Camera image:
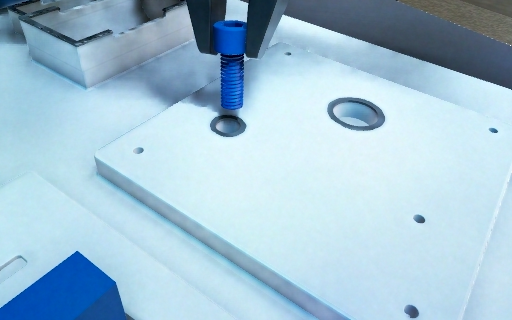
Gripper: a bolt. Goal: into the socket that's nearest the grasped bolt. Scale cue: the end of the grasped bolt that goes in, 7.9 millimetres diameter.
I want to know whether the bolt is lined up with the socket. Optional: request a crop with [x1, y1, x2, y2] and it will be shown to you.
[120, 0, 300, 180]
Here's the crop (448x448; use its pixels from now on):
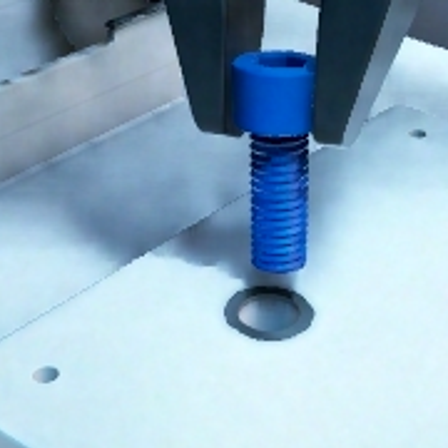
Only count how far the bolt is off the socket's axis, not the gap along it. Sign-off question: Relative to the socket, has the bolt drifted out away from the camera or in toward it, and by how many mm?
Out away from the camera, 4.5 mm
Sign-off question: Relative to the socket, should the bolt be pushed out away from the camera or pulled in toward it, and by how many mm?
In toward the camera, 4.5 mm
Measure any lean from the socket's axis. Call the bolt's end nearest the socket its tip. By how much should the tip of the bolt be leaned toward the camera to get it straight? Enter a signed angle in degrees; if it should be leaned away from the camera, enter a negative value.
-9°
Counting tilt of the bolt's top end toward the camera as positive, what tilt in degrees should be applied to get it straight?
9°
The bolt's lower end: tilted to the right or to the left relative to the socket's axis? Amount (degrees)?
1° right
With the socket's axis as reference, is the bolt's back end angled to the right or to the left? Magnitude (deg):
1° left
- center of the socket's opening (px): [269, 312]
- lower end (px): [278, 263]
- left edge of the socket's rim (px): [237, 311]
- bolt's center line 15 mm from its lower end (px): [279, 159]
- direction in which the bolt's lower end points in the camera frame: [-0.04, 0.85, 0.53]
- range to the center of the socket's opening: 14.4 cm
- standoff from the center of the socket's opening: 5.3 mm
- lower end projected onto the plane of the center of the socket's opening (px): [278, 294]
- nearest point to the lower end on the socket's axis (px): [269, 281]
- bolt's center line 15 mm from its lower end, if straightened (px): [281, 167]
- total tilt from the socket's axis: 10°
